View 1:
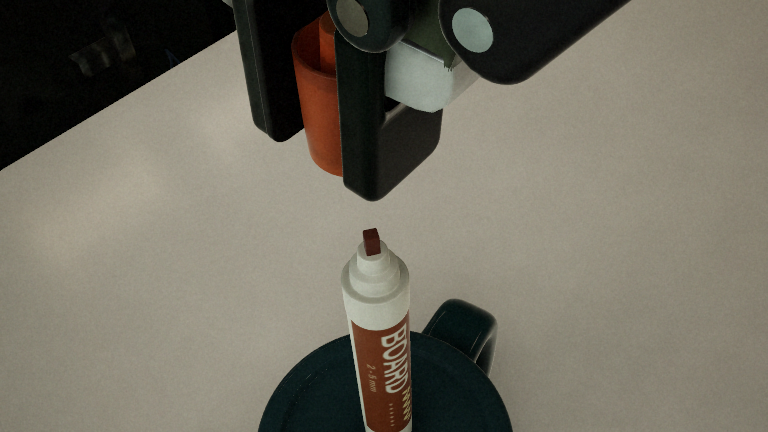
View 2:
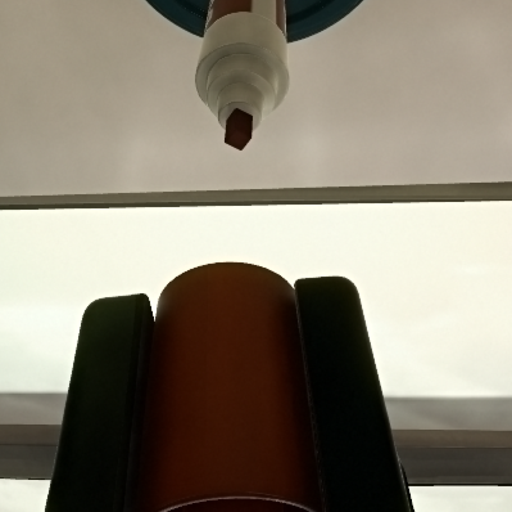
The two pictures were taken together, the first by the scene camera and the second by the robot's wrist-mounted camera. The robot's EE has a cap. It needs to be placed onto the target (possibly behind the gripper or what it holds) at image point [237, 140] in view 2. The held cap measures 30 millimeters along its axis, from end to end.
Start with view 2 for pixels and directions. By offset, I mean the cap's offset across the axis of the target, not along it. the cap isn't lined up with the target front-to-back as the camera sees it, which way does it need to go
forward, toward the camera
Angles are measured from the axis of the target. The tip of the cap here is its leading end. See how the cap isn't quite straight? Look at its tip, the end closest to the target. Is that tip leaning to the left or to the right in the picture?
Left
